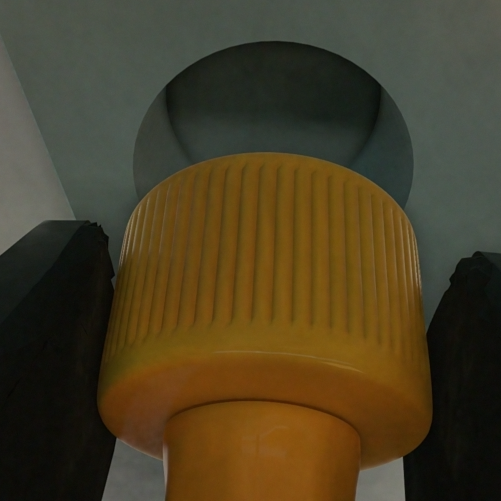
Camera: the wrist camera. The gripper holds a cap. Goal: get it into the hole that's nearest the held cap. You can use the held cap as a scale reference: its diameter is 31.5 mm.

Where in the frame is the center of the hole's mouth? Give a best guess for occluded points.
(271, 182)
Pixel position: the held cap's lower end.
(268, 256)
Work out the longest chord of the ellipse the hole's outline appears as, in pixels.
281 px
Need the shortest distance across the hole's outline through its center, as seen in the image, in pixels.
246 px
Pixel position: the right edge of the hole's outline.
(412, 184)
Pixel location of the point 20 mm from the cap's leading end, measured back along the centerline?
(261, 435)
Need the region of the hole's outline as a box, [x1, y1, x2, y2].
[133, 41, 413, 287]
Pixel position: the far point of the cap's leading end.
(268, 327)
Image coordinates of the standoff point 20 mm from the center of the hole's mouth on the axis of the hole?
(270, 277)
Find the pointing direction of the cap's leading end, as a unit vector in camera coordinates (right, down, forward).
[0.06, -0.78, 0.62]
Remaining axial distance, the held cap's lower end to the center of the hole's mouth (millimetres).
16.2 mm
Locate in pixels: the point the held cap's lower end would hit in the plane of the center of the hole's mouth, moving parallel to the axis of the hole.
(269, 182)
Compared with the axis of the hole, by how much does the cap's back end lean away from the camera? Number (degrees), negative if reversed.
+15
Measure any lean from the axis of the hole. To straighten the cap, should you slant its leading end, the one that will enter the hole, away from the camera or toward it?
away
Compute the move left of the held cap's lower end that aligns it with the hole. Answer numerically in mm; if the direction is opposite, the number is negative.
-0.2
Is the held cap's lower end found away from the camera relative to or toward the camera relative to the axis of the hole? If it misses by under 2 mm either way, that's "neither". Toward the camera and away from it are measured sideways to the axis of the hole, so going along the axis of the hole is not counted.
neither
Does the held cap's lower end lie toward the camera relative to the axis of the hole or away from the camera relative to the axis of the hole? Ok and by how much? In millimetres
0.0 mm
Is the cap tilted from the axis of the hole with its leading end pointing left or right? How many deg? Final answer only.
right, 1°
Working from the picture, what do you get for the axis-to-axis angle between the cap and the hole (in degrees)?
15°
